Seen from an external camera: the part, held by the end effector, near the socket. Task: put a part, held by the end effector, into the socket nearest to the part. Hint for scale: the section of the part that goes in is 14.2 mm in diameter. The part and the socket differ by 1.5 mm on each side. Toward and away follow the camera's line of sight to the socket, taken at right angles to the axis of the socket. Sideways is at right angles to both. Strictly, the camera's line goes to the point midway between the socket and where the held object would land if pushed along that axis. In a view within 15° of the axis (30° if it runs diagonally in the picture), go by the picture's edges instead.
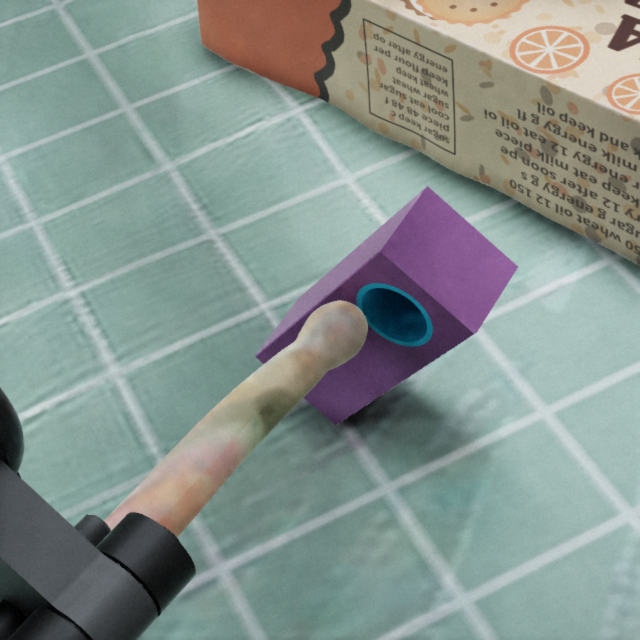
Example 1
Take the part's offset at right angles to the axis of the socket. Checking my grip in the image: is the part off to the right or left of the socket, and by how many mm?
Left, 7.9 mm

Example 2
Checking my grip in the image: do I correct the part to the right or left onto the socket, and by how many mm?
Right, 7.9 mm

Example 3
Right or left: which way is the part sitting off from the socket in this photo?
left

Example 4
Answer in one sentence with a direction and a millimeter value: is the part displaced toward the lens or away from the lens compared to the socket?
It is displaced 4.5 mm away from the lens.

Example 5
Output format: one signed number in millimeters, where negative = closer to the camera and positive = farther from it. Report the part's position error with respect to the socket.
4.5

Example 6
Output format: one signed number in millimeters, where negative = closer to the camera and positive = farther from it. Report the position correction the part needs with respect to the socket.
-4.5

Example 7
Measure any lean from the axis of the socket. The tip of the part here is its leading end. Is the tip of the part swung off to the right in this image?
Yes.
